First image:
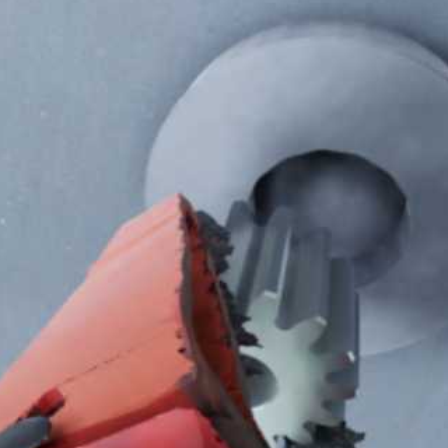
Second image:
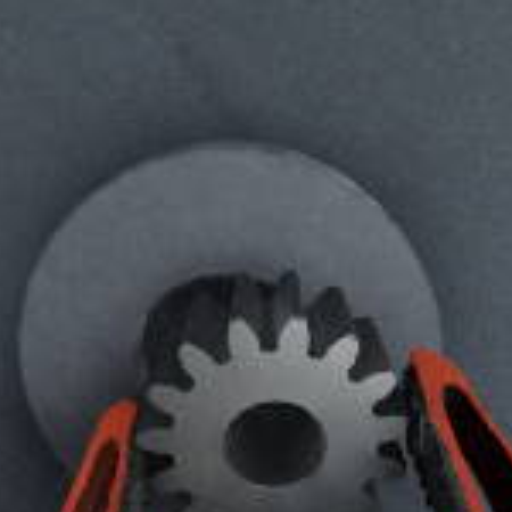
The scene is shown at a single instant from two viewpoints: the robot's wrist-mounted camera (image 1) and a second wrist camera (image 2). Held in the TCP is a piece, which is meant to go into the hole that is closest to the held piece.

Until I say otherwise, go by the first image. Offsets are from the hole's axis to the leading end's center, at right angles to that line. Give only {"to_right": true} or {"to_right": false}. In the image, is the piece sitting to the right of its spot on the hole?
{"to_right": false}
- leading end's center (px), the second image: (272, 380)
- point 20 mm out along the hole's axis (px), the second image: (221, 402)
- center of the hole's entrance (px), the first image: (327, 227)
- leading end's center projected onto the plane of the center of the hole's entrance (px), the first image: (275, 205)
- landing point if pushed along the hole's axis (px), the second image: (272, 323)
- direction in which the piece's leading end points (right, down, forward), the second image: [-0.02, -0.19, 0.98]
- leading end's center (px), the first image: (254, 290)
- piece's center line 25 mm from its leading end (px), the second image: (274, 446)
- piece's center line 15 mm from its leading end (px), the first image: (242, 341)

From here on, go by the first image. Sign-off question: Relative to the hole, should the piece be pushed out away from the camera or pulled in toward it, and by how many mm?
Out away from the camera, 4.2 mm

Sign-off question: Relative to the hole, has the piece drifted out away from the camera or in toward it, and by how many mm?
In toward the camera, 4.2 mm

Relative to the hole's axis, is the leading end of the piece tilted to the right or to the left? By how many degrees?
left, 1 deg
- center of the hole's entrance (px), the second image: (227, 367)
